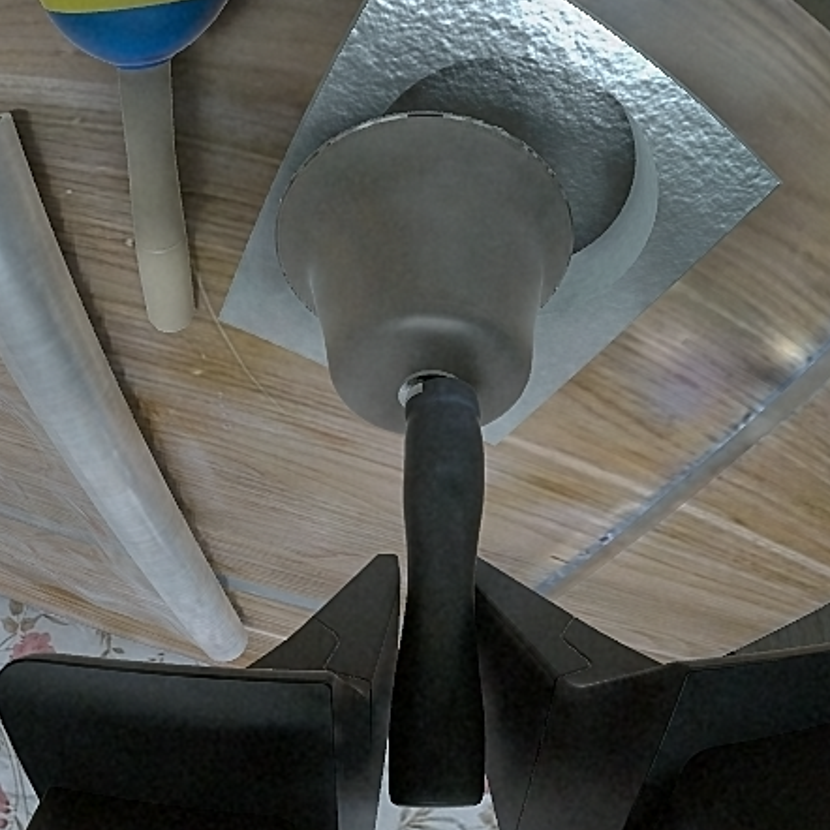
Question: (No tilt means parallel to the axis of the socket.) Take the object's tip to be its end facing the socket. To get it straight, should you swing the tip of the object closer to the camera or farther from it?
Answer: farther
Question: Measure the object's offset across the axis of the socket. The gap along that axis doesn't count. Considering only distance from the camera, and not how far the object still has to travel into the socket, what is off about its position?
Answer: It is too far from the camera
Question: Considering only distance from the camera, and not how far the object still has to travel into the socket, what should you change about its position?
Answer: Move it closer to the camera
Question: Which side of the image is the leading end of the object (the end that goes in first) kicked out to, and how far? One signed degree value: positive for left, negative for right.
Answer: 6°
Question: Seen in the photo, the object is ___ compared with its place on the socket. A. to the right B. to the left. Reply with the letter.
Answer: B
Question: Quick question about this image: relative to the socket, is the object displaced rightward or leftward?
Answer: It's displaced leftward.
